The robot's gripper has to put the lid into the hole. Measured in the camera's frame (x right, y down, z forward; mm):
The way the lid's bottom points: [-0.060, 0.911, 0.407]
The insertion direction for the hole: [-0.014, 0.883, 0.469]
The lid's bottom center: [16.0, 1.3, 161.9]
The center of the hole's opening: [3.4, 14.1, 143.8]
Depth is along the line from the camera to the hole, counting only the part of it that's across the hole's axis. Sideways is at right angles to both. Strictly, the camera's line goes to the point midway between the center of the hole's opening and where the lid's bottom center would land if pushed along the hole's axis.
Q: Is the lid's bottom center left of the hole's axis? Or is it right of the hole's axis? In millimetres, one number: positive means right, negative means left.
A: 10.7

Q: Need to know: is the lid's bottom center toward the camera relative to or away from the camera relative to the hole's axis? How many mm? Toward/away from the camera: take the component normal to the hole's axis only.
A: away, 23.0 mm

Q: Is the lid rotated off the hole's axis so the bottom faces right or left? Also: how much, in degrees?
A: left, 2 degrees

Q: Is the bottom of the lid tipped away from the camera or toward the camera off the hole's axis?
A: toward
